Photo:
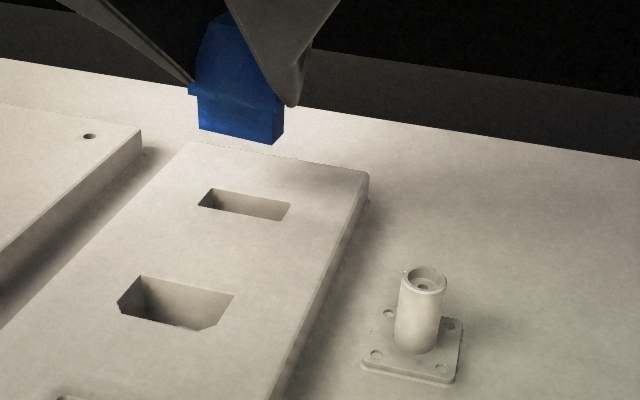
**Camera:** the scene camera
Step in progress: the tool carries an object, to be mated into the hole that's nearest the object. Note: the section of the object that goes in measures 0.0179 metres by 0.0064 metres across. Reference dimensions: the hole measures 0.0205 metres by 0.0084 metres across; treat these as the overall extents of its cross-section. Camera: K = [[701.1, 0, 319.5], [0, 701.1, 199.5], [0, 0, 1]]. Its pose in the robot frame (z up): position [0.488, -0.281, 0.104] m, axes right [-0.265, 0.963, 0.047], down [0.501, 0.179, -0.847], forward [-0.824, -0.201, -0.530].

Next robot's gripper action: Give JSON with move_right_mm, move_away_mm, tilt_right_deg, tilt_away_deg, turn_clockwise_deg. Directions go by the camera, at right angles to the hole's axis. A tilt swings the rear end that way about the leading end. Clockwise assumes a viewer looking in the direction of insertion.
{"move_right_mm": 0.6, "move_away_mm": -1.6, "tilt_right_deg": 0, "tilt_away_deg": 2, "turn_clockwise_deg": -5}

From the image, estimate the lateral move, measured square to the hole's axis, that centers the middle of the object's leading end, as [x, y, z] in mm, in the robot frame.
[1.2, 1.2, 0.0]

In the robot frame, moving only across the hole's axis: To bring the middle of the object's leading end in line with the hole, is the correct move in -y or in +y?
+y

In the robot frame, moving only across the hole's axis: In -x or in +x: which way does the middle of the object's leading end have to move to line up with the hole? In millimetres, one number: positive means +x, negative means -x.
1.2

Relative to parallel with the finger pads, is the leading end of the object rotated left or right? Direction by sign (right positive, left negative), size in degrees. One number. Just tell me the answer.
1

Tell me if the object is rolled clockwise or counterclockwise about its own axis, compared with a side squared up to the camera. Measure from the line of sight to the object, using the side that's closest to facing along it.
Clockwise

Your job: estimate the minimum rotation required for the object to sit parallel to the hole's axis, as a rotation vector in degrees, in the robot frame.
[1, -2, 0]

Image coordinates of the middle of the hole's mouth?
(245, 203)

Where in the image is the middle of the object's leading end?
(241, 130)

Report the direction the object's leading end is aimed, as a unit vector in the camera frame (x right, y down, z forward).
[-0.05, 0.83, 0.56]

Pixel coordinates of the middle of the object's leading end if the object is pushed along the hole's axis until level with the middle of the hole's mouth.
(242, 200)

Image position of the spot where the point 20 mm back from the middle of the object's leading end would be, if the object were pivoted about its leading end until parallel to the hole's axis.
(240, 43)
